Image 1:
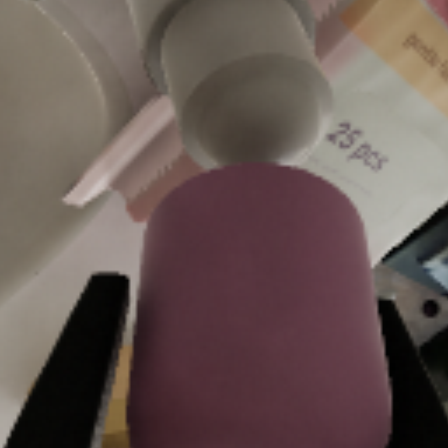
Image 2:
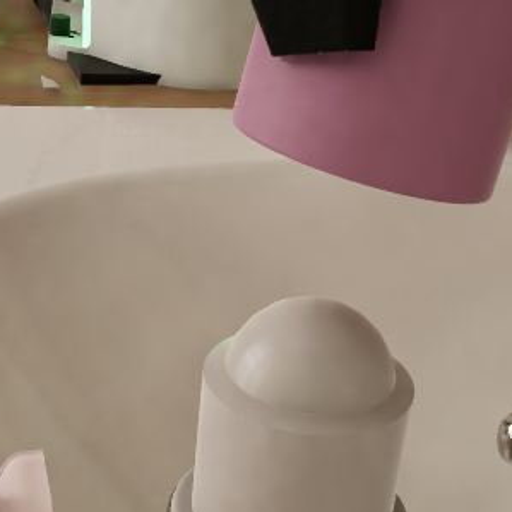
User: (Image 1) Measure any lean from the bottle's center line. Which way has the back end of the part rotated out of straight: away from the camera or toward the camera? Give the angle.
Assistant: Toward the camera, 7°
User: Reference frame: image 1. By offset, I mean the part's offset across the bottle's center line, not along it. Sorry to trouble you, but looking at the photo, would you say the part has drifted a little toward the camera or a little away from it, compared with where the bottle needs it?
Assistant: toward
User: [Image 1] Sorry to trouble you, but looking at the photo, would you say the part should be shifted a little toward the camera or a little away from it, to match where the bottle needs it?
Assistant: away
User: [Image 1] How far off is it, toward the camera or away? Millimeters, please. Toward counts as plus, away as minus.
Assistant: +1.5 mm
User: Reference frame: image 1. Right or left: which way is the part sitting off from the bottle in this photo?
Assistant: left
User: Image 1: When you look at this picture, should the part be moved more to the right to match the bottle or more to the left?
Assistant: right
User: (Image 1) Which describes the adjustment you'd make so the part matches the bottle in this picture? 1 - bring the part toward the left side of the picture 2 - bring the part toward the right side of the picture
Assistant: 2
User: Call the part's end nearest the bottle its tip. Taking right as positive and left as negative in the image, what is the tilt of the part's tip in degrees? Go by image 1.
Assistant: 11°
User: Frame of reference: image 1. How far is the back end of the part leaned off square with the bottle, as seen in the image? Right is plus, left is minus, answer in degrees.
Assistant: -11°
